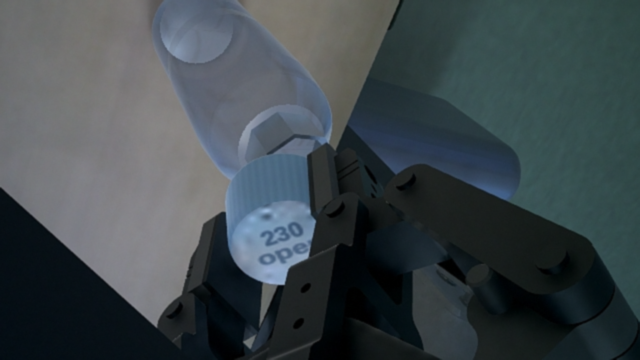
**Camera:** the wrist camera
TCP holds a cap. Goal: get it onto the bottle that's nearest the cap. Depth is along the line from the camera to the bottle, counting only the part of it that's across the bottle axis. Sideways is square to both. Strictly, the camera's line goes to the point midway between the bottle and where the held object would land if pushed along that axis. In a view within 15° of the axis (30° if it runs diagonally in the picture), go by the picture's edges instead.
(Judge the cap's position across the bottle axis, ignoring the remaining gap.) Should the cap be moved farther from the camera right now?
Yes

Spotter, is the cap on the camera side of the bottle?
Yes

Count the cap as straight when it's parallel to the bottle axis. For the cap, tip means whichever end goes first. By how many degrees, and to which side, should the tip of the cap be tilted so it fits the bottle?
15° to the left

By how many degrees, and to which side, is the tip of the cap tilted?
15° to the right

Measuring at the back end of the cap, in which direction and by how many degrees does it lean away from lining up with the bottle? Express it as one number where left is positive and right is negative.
+15°

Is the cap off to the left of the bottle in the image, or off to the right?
It's off to the left.

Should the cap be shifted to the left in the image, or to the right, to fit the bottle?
It should be shifted to the right.
